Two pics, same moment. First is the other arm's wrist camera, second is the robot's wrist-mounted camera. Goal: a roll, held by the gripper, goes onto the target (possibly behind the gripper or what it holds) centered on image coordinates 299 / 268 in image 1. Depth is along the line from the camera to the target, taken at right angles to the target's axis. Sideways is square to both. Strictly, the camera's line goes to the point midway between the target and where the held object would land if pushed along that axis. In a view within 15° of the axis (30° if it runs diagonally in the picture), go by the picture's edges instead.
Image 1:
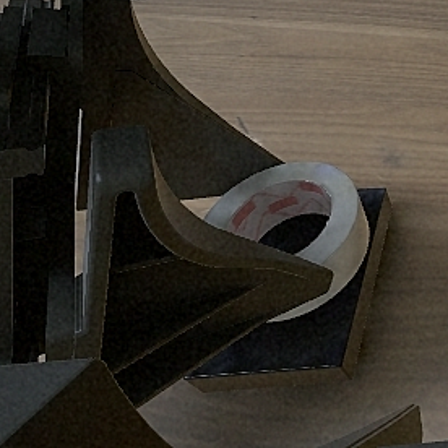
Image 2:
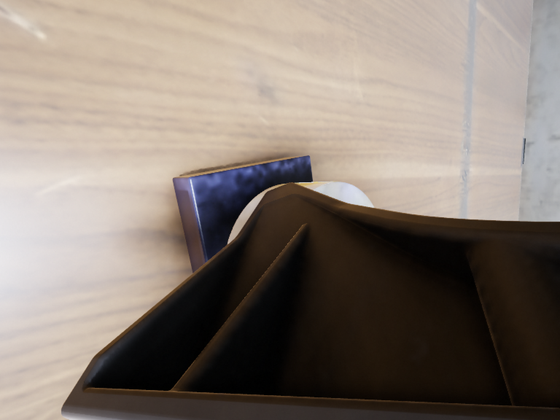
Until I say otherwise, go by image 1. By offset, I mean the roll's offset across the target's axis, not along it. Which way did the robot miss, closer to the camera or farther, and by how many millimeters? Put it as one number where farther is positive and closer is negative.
+1.9 mm
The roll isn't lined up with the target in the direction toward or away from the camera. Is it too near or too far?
Too far
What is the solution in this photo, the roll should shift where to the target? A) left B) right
A
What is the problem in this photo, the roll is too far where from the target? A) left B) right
B
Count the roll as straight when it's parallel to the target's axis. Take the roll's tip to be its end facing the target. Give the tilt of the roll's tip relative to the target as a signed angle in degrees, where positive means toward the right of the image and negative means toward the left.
-3°
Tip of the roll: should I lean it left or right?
Right.
